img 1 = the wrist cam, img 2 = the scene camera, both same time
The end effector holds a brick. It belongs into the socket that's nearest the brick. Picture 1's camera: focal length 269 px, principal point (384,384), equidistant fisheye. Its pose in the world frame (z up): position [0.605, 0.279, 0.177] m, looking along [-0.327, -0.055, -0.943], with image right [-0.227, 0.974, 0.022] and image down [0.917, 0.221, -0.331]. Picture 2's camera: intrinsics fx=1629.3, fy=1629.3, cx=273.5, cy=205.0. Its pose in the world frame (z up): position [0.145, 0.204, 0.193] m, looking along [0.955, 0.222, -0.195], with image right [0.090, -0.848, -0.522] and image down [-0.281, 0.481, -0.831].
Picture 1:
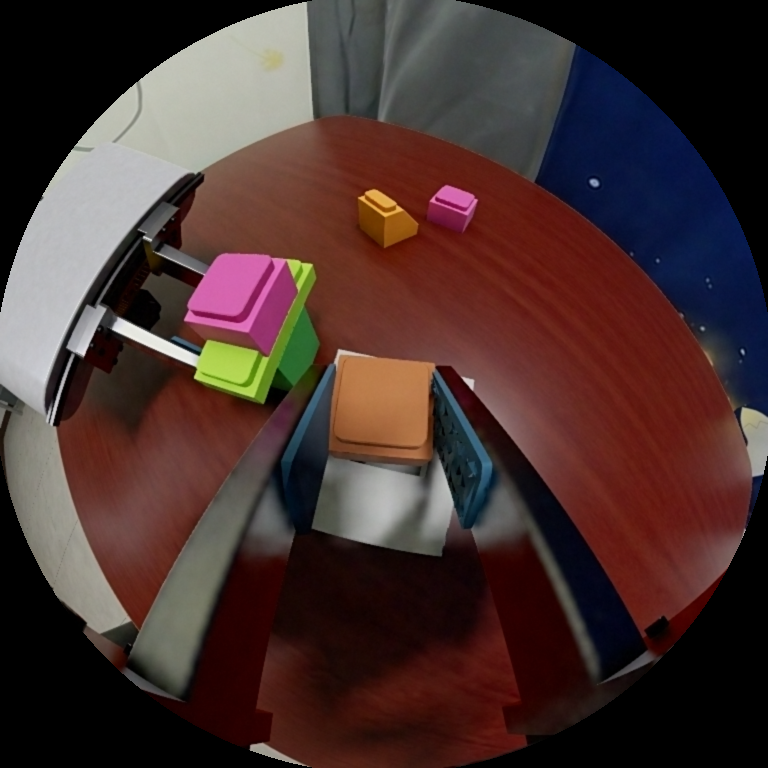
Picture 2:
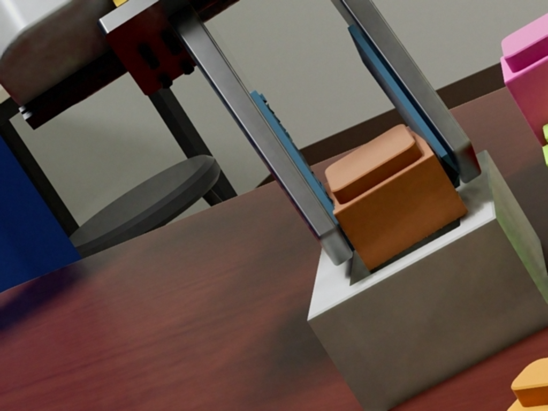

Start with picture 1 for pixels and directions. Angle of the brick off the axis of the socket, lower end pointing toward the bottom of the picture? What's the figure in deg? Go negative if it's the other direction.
+4
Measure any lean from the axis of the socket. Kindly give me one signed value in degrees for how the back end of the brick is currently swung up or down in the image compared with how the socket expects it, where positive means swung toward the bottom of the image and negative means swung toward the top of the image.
-4°
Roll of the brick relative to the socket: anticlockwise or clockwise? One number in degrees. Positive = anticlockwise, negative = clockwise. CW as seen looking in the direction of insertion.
+8
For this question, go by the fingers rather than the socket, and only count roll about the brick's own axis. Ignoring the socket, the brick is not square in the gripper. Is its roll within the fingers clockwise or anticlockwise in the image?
Clockwise
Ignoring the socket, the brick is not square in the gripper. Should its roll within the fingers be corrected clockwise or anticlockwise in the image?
Anticlockwise
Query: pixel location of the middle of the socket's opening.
(389,422)
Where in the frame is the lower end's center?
(381,420)
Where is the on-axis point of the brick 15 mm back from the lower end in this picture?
(382,408)
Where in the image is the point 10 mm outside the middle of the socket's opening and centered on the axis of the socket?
(390,416)
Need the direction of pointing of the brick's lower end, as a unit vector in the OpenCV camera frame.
[-0.03, 0.39, 0.92]
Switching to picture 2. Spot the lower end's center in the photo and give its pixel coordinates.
(410,225)
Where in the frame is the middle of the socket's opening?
(405,237)
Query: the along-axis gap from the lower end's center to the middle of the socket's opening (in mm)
2
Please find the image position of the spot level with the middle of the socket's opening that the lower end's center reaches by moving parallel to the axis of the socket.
(414,231)
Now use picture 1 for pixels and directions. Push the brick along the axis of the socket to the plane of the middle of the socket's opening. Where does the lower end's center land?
(381,421)
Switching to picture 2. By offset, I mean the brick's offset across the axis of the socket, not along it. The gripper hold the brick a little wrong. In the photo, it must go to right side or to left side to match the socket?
Left side
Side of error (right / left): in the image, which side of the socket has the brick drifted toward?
Right
